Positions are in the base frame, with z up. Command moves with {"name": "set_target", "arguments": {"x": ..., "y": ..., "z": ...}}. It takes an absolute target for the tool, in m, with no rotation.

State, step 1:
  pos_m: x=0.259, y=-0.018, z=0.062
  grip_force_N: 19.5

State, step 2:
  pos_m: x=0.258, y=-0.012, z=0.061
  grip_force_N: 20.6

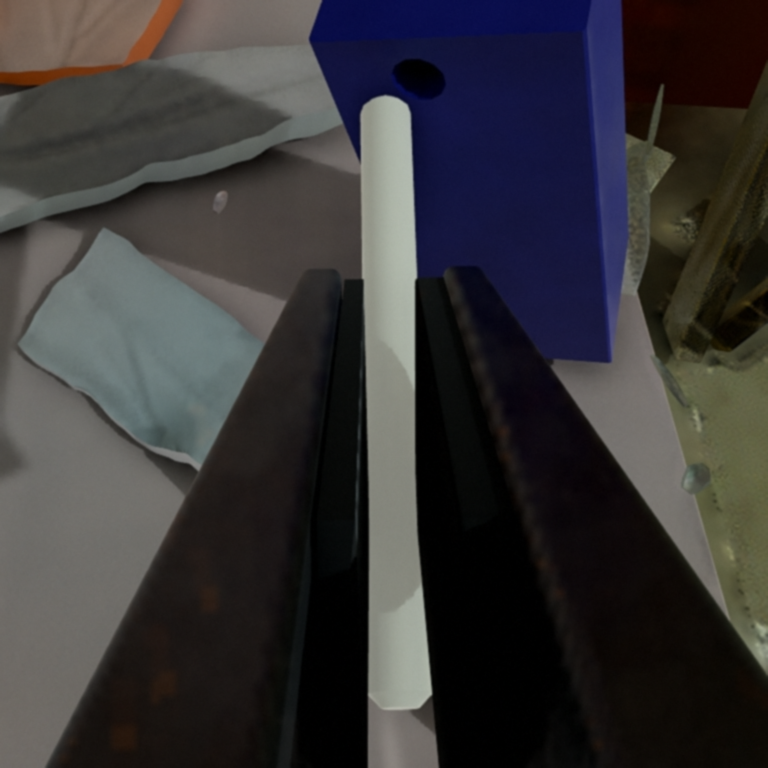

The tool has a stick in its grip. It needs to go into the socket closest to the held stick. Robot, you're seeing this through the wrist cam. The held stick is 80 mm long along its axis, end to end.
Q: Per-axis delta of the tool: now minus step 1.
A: x=-0.001, y=0.006, z=-0.001

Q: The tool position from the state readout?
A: x=0.258, y=-0.012, z=0.061
